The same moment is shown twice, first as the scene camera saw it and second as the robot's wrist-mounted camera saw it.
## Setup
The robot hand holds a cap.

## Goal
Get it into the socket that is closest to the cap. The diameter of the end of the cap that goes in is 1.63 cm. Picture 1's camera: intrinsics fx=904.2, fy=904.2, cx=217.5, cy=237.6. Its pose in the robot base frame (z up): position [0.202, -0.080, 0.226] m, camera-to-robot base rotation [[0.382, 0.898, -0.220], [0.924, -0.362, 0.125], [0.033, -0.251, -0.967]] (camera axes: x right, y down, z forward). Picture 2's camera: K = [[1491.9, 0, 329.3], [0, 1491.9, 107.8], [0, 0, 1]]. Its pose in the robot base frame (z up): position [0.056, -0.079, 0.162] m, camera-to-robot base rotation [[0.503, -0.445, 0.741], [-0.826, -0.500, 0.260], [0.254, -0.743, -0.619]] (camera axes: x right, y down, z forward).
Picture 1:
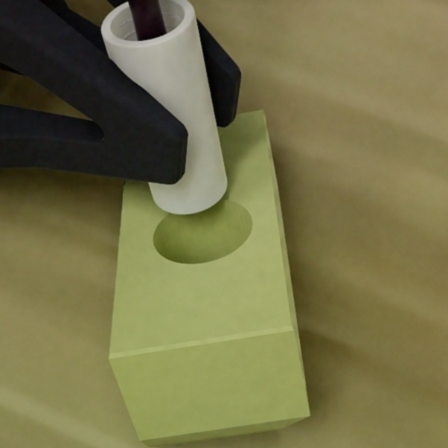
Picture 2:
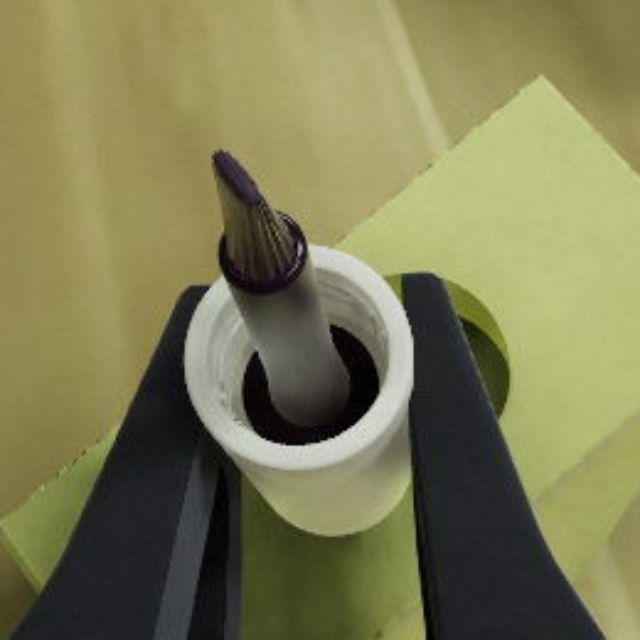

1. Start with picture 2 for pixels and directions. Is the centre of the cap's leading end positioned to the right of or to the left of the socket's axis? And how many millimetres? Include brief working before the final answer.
Leading end at (334, 453), socket at (409, 371)
Gap along the axis ≈ 2.8 mm
Pushed straight in, it lands at (338, 456)
Its miss has a component of 72.1 px to the left
Scale that way ≈ 9.88 px/mm
Offset = 72.1 / 9.88 = 7.3 mm
Final answer: Left, 7.3 mm

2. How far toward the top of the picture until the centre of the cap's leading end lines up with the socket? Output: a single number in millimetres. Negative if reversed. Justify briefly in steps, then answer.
Leading end at (334, 453), socket at (409, 371)
Gap along the axis ≈ 2.8 mm
Pushed straight in, it lands at (338, 456)
Its miss has a component of 83.9 px toward the bottom of the picture
Scale that way ≈ 10.06 px/mm
Offset = 83.9 / 10.06 = 8.3 mm
Final answer: 8.3

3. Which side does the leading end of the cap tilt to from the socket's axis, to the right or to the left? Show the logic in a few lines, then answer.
Leading end at (334, 453)
50 mm back along its center line: (285, 320)
If it were straight, that would be at (234, 377)
The difference has a component of 49.9 px to the right
At about 14.65 px/mm, that's 49.9 / 14.65 = 3.4 mm
Its rear end leans asin(3.4 / 50) = 4° that way, so its leading end points to the left
Final answer: Left

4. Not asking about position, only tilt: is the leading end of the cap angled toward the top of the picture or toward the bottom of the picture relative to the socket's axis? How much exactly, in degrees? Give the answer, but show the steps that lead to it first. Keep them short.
Leading end at (334, 453)
50 mm back along its center line: (285, 320)
If it were straight, that would be at (234, 377)
The difference has a component of 57.0 px toward the top of the picture
At about 14.85 px/mm, that's 57.0 / 14.85 = 3.8 mm
Its rear end leans asin(3.8 / 50) = 4° that way, so its leading end points toward the bottom of the picture
Final answer: Down, 4°
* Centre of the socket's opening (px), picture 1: (202, 230)
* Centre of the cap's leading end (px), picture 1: (190, 189)
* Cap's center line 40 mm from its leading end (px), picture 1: (148, 22)
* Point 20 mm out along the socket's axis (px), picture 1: (181, 147)
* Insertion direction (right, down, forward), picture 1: [0.19, 0.76, 0.62]
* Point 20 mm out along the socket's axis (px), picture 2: (389, 336)
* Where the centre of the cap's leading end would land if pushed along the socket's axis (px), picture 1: (192, 199)
